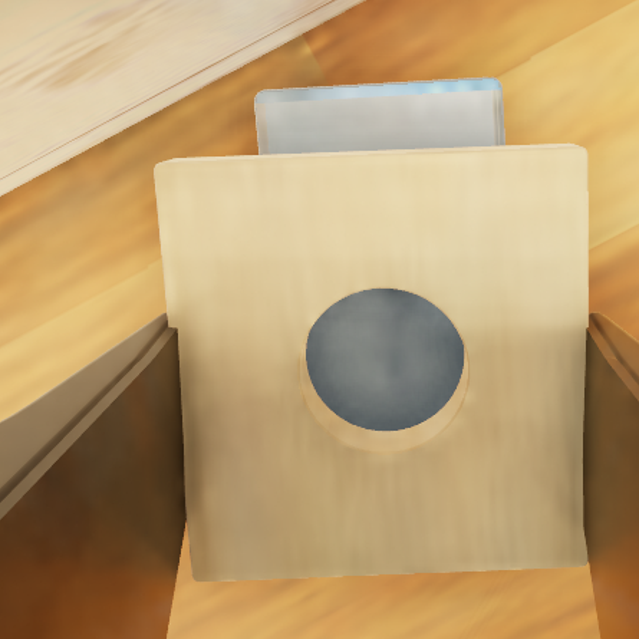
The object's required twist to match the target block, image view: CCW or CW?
CCW
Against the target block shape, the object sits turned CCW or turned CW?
CW
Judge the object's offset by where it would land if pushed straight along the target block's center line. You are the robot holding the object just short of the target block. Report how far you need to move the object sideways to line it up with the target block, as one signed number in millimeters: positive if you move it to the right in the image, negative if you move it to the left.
+1 mm
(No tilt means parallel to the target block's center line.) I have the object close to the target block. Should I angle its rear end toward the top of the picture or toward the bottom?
Top
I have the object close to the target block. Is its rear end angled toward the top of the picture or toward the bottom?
Bottom
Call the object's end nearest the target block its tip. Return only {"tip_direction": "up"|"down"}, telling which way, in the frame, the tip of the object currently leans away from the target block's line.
{"tip_direction": "up"}
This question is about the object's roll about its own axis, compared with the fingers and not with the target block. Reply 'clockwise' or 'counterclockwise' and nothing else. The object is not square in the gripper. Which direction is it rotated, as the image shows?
counterclockwise
